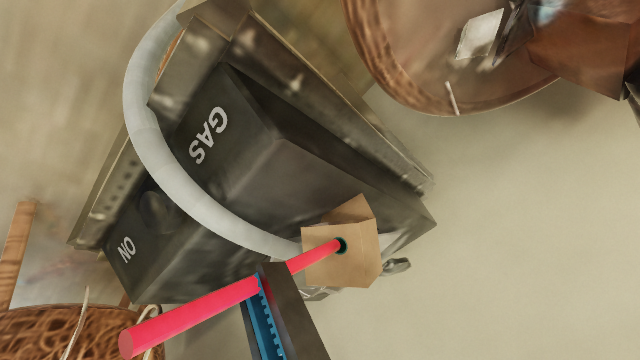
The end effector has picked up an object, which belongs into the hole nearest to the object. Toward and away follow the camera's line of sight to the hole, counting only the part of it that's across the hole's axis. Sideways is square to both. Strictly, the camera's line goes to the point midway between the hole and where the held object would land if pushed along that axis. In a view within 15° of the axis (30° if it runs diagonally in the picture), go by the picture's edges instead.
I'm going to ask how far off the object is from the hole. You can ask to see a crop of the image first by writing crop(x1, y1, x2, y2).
crop(280, 200, 380, 300)
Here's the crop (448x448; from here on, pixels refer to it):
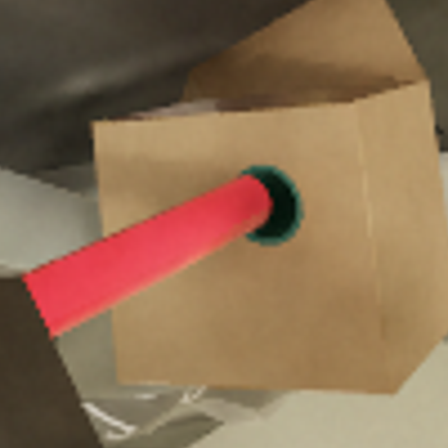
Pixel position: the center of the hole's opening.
[265, 205]
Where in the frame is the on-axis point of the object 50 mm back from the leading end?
[111, 267]
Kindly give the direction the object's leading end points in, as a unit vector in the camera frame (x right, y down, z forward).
[0.45, 0.06, 0.89]
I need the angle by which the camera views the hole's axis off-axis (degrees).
25 degrees
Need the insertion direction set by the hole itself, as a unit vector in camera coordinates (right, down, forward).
[0.46, 0.07, 0.88]
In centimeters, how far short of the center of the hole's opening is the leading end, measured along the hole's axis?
0.3 cm
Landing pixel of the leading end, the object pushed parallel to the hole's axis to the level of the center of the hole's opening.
[251, 200]
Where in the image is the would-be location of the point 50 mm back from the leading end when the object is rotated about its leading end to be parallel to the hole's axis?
[107, 262]
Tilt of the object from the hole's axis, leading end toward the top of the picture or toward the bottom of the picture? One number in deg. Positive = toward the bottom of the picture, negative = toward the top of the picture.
-1
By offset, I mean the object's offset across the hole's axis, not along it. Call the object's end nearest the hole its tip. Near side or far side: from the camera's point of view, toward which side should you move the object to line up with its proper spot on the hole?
Near side
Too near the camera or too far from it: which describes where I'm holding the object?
Too far from it.
